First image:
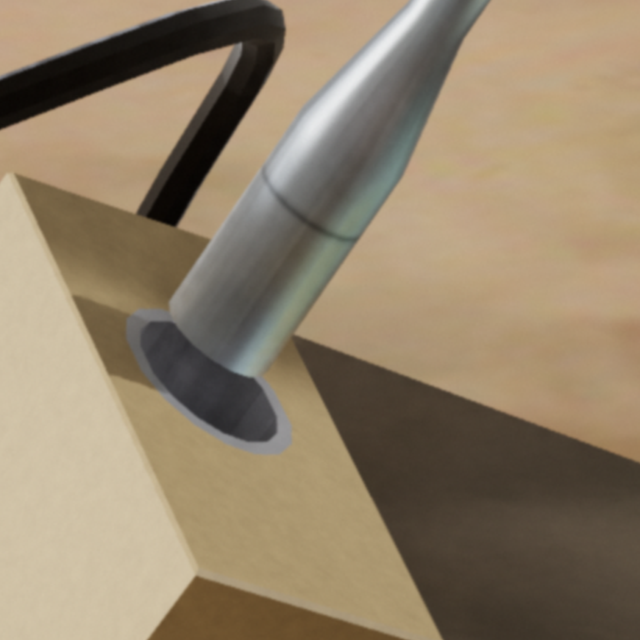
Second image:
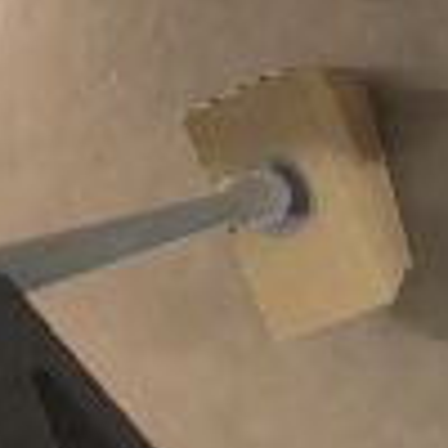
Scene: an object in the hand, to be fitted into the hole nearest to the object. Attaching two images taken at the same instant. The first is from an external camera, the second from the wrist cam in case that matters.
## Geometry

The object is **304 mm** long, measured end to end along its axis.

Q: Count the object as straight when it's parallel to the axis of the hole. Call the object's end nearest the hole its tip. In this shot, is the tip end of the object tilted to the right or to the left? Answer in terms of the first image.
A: It's tilted to the right.
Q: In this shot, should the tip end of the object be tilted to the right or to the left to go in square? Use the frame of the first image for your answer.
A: It should be tilted to the left.
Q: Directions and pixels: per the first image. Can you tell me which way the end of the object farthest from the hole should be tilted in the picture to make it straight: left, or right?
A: Right
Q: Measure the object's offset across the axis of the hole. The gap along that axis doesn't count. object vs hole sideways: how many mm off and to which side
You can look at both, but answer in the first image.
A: 2 mm, left
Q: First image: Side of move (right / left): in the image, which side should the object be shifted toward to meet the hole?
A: Right
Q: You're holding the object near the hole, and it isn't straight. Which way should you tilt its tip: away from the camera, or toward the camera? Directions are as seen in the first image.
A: away
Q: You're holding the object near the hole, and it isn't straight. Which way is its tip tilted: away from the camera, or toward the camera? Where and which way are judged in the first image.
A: toward
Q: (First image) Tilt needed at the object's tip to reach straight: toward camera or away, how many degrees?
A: Away, 3°
